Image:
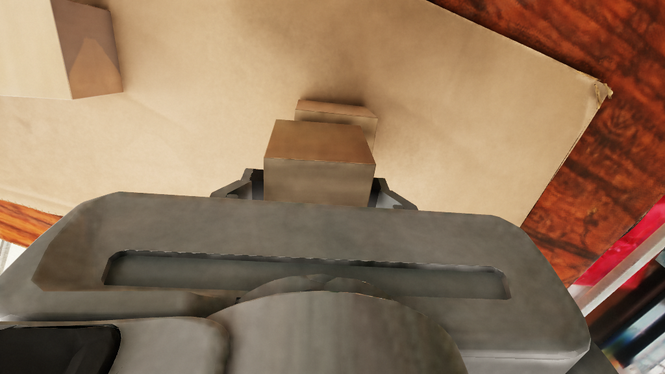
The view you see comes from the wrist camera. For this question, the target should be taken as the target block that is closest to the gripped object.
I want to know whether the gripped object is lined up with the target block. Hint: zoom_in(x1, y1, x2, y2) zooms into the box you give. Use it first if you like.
zoom_in(200, 50, 440, 290)
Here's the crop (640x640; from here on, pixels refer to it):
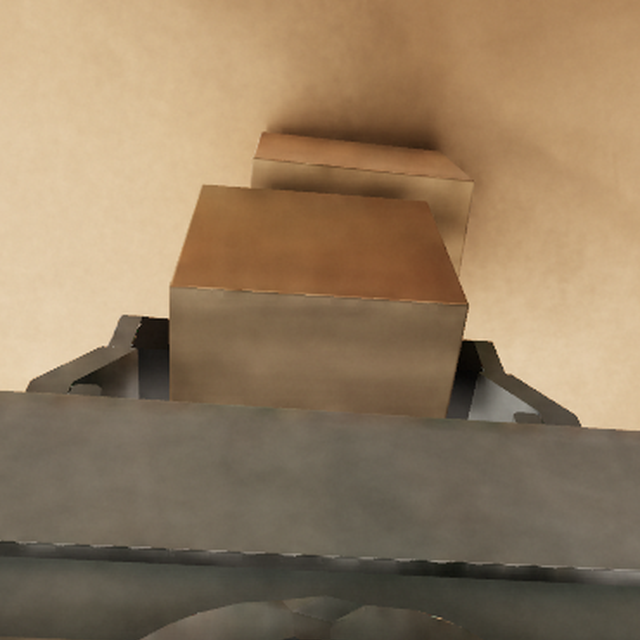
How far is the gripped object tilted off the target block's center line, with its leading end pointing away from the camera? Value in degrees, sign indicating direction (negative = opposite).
-9
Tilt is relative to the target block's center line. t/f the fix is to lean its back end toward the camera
true
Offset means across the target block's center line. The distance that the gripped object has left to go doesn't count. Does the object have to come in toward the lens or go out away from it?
in
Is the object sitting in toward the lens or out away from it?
out
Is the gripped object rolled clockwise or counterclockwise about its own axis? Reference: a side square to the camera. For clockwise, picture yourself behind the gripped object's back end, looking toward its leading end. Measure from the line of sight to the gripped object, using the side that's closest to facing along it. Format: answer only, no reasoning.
Clockwise
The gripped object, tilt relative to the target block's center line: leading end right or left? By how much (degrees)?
Right, 1 degree
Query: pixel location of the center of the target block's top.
[353, 274]
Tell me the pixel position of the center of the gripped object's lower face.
[306, 295]
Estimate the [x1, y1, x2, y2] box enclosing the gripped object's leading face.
[198, 181, 427, 392]
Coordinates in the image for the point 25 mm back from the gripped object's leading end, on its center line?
[308, 339]
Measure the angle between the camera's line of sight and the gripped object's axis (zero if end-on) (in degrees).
26 degrees
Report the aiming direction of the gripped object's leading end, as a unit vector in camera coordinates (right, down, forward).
[-0.06, -0.51, 0.86]
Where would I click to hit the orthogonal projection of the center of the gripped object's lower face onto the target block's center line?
[354, 280]
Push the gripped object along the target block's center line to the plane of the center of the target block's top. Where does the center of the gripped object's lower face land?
[306, 289]
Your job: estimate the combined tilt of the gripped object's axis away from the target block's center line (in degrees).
9 degrees
